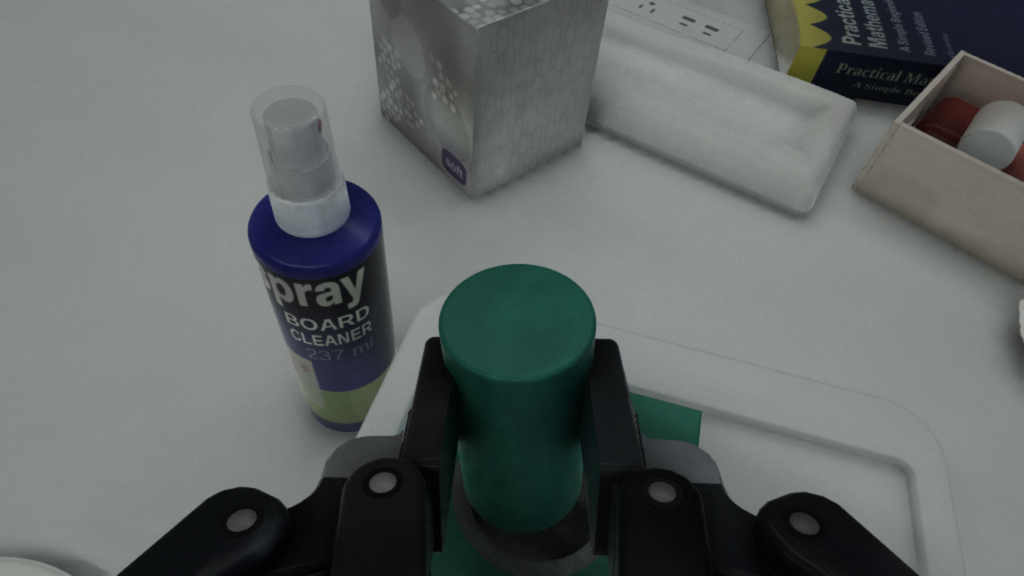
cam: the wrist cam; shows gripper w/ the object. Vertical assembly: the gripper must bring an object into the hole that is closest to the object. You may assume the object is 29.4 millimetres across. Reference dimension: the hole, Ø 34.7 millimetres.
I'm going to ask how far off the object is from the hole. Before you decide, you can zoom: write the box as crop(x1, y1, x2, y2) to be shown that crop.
crop(310, 146, 740, 576)
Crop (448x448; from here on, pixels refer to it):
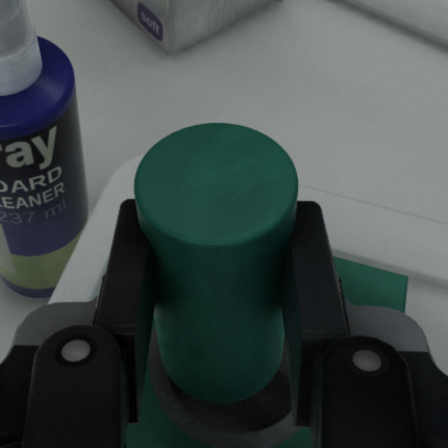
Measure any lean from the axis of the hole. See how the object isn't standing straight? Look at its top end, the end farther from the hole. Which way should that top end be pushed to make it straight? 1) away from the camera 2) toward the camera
2
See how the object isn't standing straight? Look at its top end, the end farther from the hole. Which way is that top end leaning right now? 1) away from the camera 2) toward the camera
1
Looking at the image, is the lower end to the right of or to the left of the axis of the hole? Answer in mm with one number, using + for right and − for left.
-4.4
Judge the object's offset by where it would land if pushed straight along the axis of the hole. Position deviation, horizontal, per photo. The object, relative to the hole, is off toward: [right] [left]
Left
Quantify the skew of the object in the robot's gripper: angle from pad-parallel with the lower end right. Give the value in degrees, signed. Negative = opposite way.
2.0
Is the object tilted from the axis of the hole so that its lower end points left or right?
Right
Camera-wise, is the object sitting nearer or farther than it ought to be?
farther
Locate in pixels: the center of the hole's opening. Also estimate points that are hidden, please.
(237, 357)
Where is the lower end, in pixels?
(221, 344)
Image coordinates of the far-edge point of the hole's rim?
(252, 293)
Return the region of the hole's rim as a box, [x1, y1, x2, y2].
[165, 290, 308, 432]
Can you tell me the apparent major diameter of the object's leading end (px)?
122 px
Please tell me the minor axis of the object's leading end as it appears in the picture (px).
112 px
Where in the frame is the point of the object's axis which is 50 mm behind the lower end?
(217, 212)
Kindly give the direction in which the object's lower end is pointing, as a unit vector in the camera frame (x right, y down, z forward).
[0.03, 0.70, 0.71]
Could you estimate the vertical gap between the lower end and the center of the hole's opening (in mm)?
2.1 mm
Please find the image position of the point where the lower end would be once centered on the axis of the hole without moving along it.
(238, 354)
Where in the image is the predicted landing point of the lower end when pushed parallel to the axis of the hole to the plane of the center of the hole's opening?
(220, 348)
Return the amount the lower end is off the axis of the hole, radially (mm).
4.5 mm
